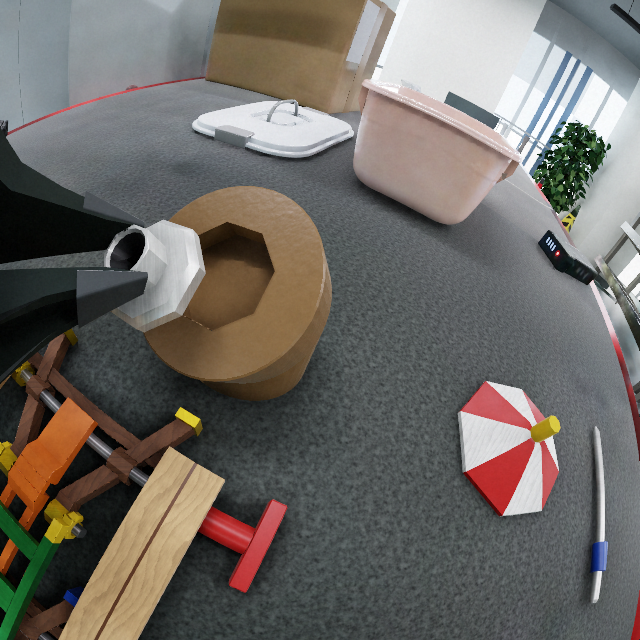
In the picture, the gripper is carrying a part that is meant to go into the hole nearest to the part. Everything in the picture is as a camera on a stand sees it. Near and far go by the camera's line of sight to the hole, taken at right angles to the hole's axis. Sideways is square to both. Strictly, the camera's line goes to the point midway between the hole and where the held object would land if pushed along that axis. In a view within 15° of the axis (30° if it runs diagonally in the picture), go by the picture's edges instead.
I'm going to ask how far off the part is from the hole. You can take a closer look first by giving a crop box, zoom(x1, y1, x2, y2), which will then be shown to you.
zoom(20, 140, 280, 400)
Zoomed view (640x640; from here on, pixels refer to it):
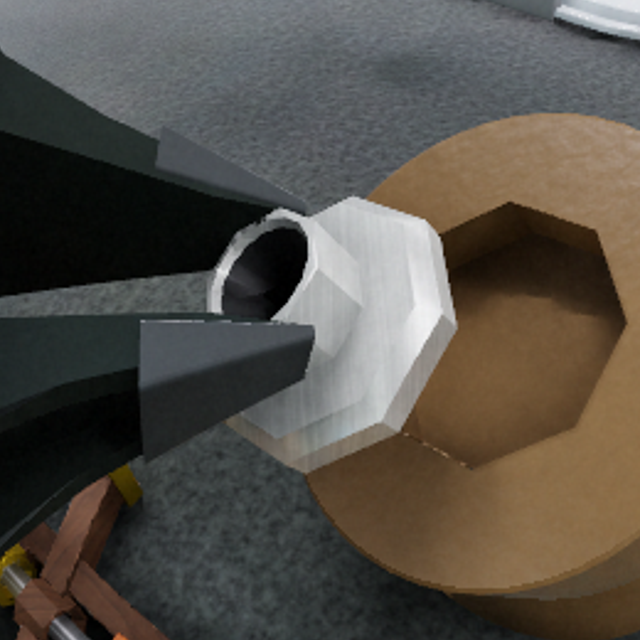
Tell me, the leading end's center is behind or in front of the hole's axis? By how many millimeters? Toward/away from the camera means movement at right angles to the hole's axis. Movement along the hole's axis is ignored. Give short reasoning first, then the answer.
Leading end at x=335, y=334, hole at x=489, y=327
Gap along the axis ≈ 20.6 mm
Pushed straight in, it lands at x=393, y=370
Its miss has a component of 54.0 px away from the viewer
Scale that way ≈ 4.18 px/mm
Offset = 54.0 / 4.18 = 12.9 mm
Answer: Behind, 12.9 mm
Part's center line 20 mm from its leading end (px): x=268, y=282
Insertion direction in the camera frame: [0.11, 0.22, 0.97]
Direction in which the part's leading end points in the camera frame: [0.10, 0.29, 0.95]
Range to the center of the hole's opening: 14.8 cm
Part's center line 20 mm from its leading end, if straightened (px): x=265, y=291
